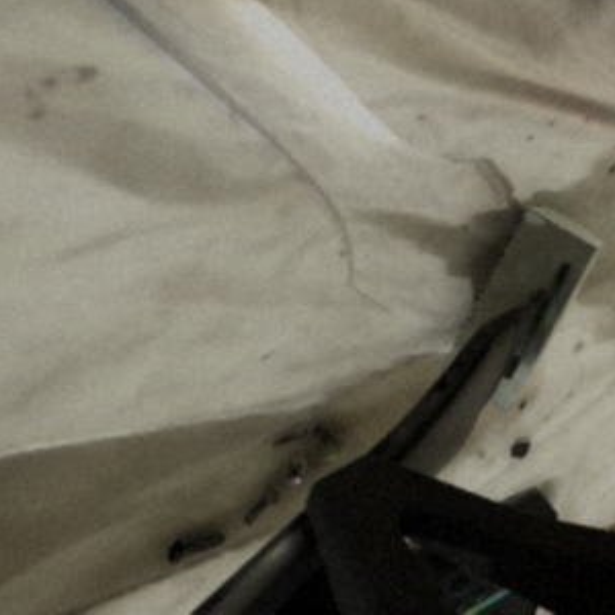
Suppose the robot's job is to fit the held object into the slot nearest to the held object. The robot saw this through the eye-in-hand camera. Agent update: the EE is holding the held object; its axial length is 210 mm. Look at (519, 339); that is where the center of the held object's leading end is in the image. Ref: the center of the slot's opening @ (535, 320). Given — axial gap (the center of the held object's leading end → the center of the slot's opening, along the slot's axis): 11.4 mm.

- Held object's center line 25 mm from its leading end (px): (485, 372)
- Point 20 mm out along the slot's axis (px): (520, 333)
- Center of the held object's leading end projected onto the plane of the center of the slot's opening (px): (527, 331)
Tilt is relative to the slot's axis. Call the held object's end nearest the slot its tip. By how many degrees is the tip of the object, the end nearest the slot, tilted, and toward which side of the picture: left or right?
8° to the right
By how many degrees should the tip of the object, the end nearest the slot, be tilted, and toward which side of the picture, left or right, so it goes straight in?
8° to the left
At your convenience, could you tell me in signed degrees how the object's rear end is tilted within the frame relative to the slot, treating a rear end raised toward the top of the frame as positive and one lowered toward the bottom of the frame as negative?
-8°
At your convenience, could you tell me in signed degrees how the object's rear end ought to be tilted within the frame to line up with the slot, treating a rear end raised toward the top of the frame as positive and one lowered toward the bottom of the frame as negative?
+8°
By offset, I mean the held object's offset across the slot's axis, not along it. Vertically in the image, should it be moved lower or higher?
Higher
